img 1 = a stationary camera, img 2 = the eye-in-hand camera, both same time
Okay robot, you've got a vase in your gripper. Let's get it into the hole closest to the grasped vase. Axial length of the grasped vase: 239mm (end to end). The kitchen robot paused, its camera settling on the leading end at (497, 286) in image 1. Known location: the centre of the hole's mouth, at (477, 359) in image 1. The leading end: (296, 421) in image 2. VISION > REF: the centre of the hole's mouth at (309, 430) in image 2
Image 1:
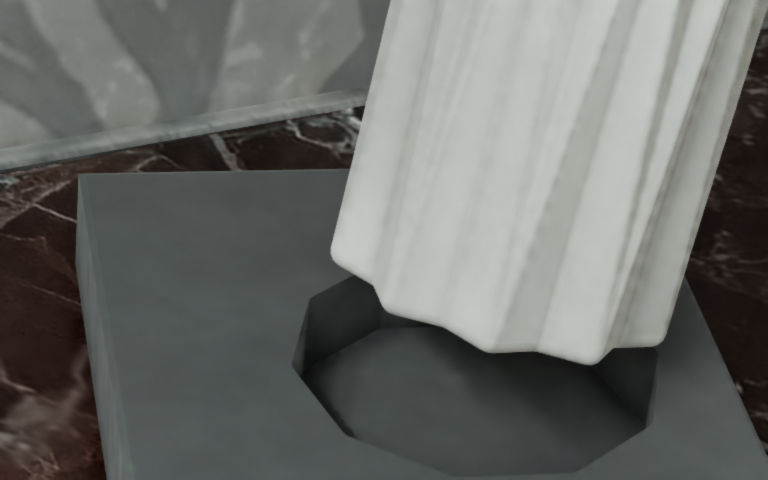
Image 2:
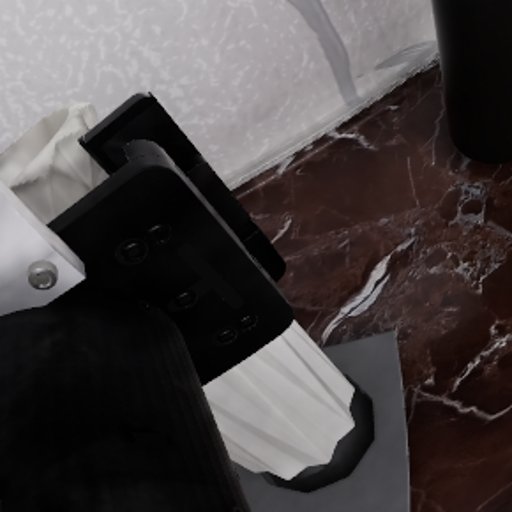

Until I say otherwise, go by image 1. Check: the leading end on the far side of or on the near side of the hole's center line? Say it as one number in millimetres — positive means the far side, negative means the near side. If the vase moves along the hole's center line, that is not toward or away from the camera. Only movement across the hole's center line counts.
5.2

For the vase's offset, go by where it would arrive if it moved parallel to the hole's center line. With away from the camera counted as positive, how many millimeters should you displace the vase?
-5.2 mm

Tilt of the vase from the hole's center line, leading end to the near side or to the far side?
near side

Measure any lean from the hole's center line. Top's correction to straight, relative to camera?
12° toward the camera.

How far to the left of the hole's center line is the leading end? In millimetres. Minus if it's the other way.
-2.2

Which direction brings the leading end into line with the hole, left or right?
left
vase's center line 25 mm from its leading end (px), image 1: (524, 189)
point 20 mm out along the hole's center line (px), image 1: (487, 290)
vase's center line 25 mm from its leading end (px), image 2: (279, 408)
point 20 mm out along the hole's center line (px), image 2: (302, 424)
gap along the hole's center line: 18.1 mm
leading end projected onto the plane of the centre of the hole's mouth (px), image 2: (303, 425)
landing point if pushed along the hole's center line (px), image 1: (488, 347)

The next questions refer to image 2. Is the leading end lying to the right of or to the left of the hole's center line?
left

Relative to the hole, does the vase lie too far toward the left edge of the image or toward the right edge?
It lies too far toward the left edge.
